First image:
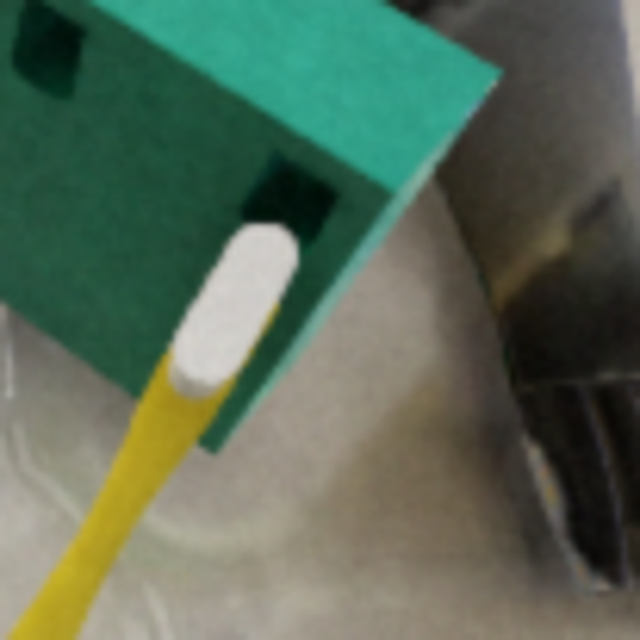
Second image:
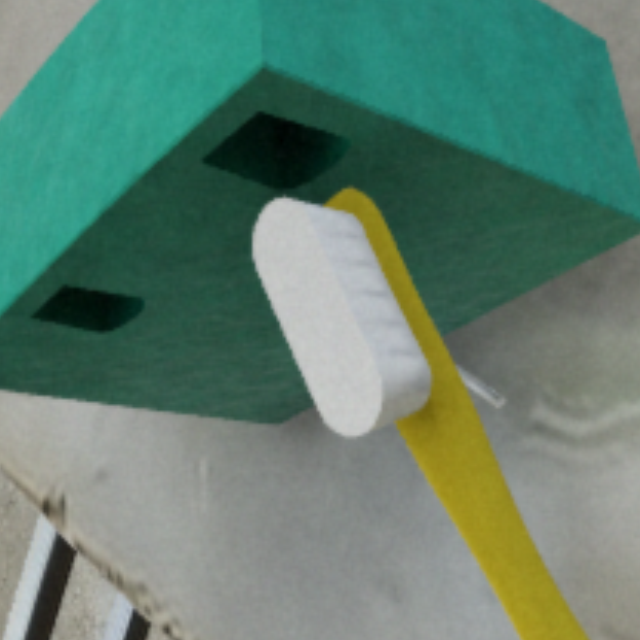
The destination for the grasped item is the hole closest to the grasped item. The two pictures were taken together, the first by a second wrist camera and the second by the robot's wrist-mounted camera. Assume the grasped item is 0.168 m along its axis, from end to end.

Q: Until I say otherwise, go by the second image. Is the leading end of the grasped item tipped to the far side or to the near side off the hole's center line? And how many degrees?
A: Near side, 2 deg
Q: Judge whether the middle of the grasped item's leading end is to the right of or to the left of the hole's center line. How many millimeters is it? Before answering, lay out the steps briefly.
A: Leading end at (304, 202), hole at (279, 154)
Gap along the axis ≈ 7.6 mm
Pushed straight in, it lands at (299, 149)
Its miss has a component of 20.4 px right
Scale that way ≈ 7.89 px/mm
Offset = 20.4 / 7.89 = 2.6 mm
Answer: Right, 2.6 mm
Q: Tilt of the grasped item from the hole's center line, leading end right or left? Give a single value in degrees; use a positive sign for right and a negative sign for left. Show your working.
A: Leading end at (304, 202)
50 mm back along its center line: (487, 579)
If it were straight, that would be at (365, 617)
The difference has a component of 128.0 px right
At about 9.1 px/mm, that's 128.0 / 9.1 = 14.1 mm
Its rear end leans asin(14.1 / 50) = 16° that way, so its leading end points left
Answer: -16
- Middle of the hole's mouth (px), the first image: (285, 208)
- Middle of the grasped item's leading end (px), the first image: (269, 247)
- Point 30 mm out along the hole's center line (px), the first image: (187, 312)
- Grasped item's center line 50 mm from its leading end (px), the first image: (122, 499)
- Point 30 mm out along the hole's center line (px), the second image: (304, 380)
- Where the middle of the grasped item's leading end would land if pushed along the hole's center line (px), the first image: (292, 222)
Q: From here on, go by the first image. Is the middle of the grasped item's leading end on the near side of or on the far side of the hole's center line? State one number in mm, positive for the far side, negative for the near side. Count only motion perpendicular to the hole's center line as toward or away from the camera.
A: 1.2
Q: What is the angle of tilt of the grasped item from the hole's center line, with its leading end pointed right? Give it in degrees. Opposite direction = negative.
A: -12
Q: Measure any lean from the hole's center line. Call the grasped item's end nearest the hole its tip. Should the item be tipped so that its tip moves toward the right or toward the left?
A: Its tip should move toward the right.
